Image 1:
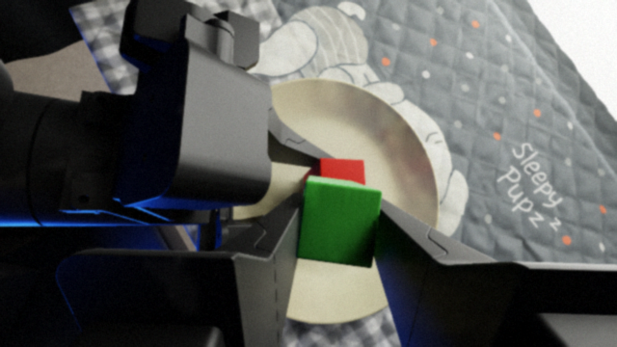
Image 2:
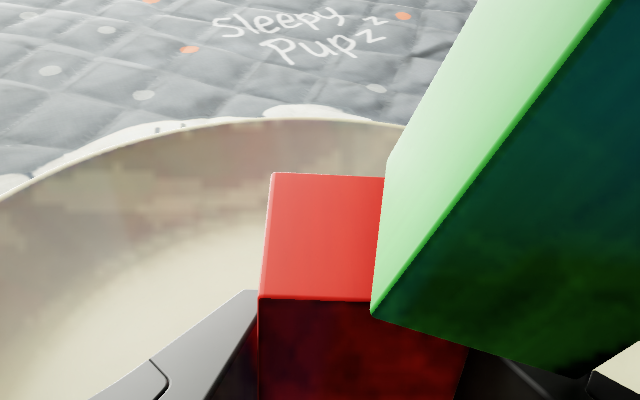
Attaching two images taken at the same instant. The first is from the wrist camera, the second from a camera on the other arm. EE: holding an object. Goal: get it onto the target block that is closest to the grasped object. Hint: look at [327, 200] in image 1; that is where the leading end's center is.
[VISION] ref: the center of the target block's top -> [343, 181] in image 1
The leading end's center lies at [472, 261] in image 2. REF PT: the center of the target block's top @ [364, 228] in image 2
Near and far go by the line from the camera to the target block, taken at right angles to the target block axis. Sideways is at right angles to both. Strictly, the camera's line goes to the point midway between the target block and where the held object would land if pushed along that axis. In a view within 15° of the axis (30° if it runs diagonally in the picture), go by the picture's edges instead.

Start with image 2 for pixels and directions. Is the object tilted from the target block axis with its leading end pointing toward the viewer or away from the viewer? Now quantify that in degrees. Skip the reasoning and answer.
Away, 9°

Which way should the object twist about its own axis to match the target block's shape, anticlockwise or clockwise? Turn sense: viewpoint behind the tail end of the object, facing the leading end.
Anticlockwise

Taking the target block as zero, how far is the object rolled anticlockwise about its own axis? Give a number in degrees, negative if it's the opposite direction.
-7

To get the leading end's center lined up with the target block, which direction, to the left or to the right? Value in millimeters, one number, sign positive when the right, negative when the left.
-16.4

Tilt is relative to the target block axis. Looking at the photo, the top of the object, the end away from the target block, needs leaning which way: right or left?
left

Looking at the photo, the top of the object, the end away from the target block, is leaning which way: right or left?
right

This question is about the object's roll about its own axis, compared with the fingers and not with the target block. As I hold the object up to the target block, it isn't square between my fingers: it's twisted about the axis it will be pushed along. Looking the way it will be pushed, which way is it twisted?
Clockwise

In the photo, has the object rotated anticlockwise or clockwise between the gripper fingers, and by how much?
It has rotated 6° clockwise between the fingers.

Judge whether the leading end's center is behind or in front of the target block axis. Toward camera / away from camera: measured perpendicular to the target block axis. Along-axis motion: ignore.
In front

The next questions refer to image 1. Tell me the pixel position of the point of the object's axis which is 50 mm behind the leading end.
[334, 215]

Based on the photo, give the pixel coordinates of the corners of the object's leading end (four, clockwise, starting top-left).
[308, 175], [352, 181], [346, 225], [302, 220]

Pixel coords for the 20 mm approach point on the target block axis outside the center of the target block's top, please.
[354, 175]

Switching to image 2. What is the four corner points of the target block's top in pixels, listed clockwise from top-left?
[270, 167], [446, 176], [486, 308], [255, 298]

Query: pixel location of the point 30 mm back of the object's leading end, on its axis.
[617, 101]

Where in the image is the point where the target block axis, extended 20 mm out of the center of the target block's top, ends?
[380, 119]

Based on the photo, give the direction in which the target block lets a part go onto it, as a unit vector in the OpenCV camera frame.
[-0.07, 0.79, 0.61]

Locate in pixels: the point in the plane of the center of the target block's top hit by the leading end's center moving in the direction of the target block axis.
[463, 292]

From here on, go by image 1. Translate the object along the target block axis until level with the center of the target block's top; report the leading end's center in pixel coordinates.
[325, 201]

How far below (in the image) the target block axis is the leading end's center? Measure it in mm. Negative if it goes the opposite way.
6.4

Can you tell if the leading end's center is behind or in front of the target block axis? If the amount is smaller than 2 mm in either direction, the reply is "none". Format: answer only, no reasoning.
In front

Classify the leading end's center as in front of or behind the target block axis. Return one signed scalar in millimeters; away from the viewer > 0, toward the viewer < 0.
-17.7
